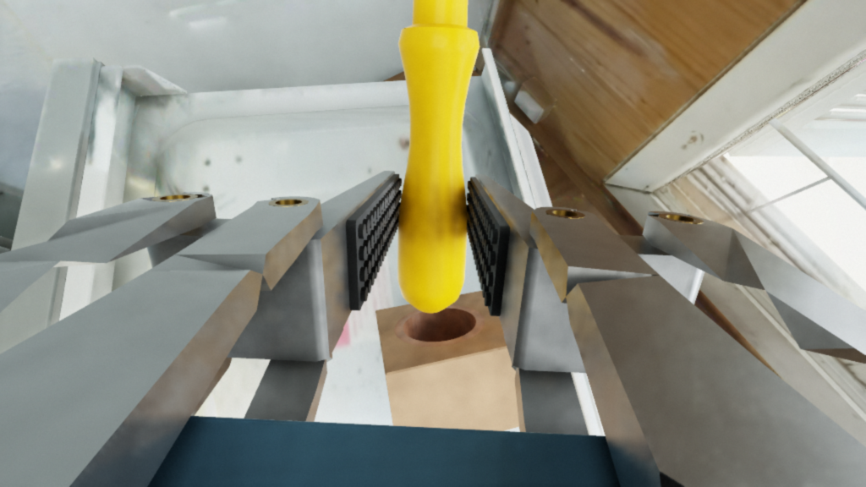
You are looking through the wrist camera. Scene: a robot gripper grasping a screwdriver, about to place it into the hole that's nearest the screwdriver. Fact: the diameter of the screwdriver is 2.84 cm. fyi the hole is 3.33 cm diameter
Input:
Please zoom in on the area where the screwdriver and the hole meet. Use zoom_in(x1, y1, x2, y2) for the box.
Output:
zoom_in(250, 120, 580, 450)
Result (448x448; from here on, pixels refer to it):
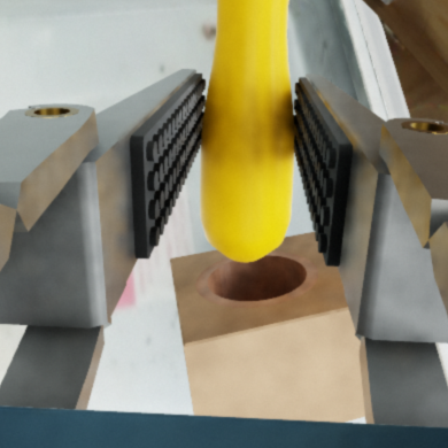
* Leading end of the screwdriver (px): (244, 248)
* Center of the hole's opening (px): (256, 276)
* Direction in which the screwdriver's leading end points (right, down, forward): [-0.02, 0.89, 0.46]
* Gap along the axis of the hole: 11 mm
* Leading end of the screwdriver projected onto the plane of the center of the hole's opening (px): (248, 279)
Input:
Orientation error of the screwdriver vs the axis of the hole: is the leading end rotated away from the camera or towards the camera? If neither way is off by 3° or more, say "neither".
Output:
Away
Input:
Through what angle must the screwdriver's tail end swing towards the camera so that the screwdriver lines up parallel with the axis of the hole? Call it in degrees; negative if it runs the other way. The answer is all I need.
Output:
-15
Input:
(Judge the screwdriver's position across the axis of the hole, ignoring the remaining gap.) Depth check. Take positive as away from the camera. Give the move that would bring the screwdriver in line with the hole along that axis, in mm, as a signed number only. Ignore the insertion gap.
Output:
+2
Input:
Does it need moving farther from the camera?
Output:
Yes.
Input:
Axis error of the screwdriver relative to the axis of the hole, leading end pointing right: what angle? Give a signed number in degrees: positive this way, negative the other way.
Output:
-6
